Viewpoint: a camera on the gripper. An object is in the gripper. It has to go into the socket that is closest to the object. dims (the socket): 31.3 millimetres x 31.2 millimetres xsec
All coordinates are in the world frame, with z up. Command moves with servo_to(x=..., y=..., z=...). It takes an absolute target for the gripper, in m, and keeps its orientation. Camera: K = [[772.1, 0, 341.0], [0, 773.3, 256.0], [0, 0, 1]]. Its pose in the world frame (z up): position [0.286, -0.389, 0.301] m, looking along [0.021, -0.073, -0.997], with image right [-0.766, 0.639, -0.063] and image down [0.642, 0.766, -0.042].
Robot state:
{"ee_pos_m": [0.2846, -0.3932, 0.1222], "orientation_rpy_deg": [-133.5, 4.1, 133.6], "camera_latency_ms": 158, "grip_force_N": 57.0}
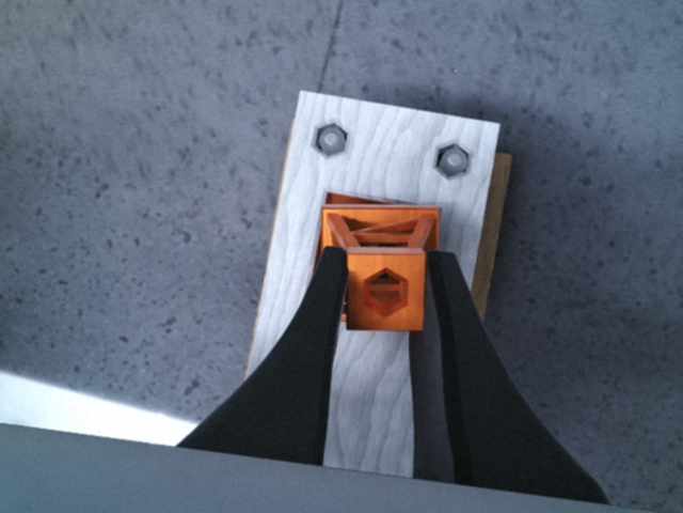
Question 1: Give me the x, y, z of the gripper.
[0.2846, -0.3932, 0.1222]
